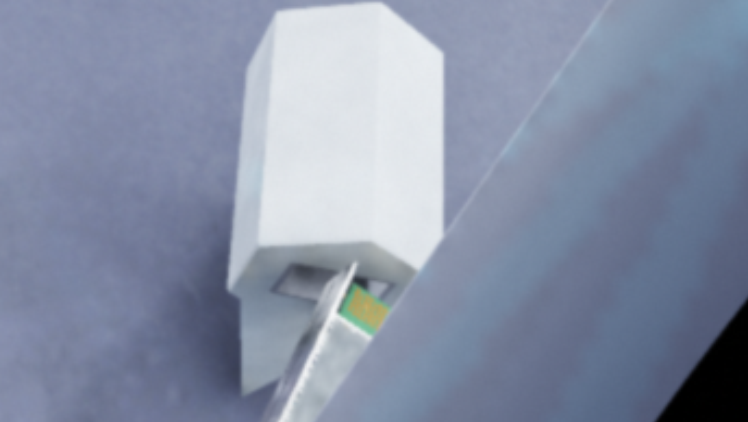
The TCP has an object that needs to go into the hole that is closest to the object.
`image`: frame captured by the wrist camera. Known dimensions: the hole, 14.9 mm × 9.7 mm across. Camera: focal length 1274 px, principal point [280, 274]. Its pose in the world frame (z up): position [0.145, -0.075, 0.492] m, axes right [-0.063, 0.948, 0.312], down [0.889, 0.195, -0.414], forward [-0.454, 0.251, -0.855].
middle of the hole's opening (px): [332, 288]
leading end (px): [380, 293]
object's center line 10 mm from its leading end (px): [356, 347]
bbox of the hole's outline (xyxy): [275, 264, 390, 309]
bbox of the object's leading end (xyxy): [328, 256, 433, 328]
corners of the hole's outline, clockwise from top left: [296, 264], [390, 284], [366, 309], [275, 291]
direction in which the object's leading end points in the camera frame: [0.38, -0.75, 0.55]
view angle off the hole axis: 64°
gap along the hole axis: 3.3 mm
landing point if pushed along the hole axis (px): [380, 273]
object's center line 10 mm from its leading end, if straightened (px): [378, 356]
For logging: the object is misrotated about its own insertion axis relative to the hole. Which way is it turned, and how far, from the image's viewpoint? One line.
clockwise 7 degrees
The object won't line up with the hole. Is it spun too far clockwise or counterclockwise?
It's spun 7° too far clockwise.
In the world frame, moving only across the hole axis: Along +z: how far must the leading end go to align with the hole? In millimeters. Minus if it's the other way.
-7.7
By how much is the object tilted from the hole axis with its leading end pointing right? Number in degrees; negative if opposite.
18
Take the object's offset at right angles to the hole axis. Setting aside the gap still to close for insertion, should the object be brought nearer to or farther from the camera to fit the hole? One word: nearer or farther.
farther
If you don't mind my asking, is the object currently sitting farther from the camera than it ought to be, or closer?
closer
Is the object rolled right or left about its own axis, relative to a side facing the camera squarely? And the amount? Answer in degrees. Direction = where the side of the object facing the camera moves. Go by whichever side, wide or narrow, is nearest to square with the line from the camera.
17° right
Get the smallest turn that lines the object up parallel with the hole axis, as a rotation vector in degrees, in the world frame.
[0, 2, 21]
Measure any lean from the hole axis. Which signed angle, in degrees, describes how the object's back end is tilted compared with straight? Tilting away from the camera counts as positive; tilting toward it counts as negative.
-10°
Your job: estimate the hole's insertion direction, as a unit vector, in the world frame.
[-1.00, 0.00, 0.00]
